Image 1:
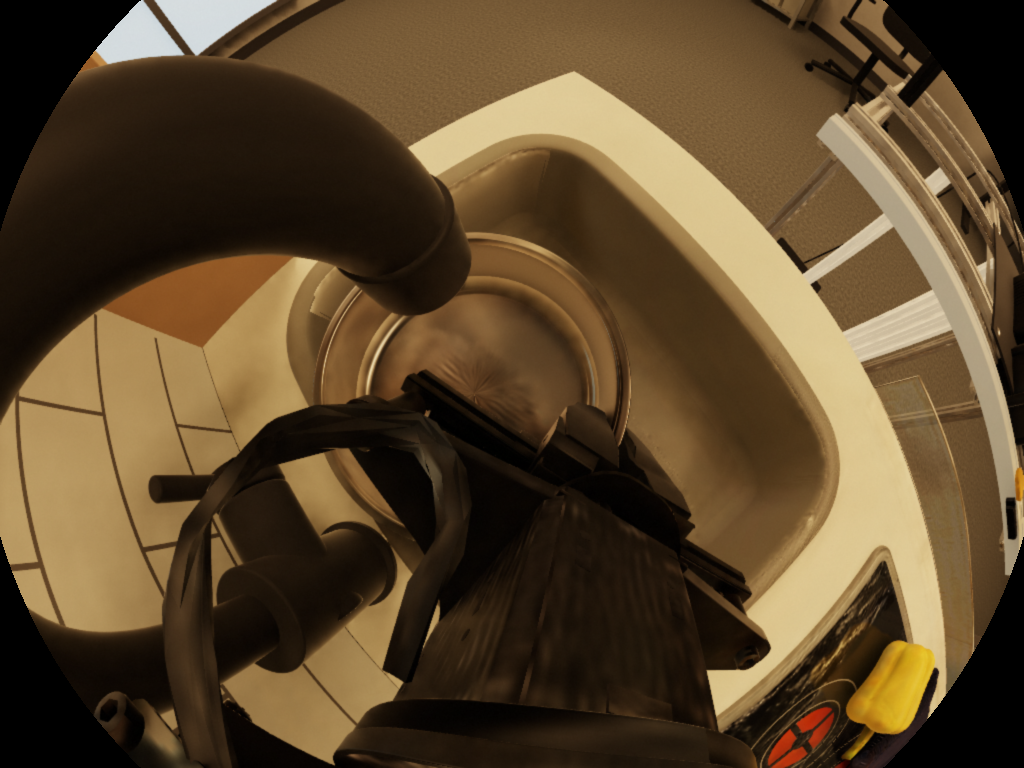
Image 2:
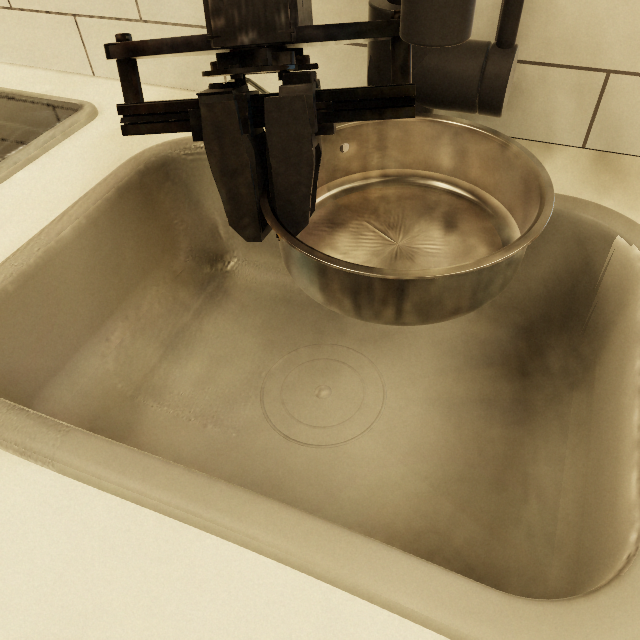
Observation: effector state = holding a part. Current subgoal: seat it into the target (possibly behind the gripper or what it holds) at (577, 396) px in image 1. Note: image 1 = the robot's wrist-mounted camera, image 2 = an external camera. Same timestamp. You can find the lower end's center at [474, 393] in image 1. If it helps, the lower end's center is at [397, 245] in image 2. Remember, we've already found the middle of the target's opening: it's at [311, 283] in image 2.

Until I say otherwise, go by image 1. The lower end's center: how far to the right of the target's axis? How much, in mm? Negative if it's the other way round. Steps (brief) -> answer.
Lower end at [474, 393], target at [577, 396]
Gap along the axis ≈ 1.3 mm
Pushed straight in, it lands at [475, 394]
Its miss has a component of 103.5 px to the left
Scale that way ≈ 2.75 px/mm
Offset = 103.5 / 2.75 = 37.6 mm
=> -37.6
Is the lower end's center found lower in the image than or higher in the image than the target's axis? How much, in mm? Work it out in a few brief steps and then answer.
Lower end at [474, 393], target at [577, 396]
Gap along the axis ≈ 1.3 mm
Pushed straight in, it lands at [475, 394]
Its miss has a component of 3.3 px toward the top of the picture
Scale that way ≈ 2.73 px/mm
Offset = 3.3 / 2.73 = 1.2 mm
=> Higher, 1.2 mm
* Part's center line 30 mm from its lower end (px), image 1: [460, 378]
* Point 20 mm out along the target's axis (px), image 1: [586, 387]
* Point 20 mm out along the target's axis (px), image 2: [307, 239]
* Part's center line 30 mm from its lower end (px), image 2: [402, 177]
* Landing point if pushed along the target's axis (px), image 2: [397, 248]
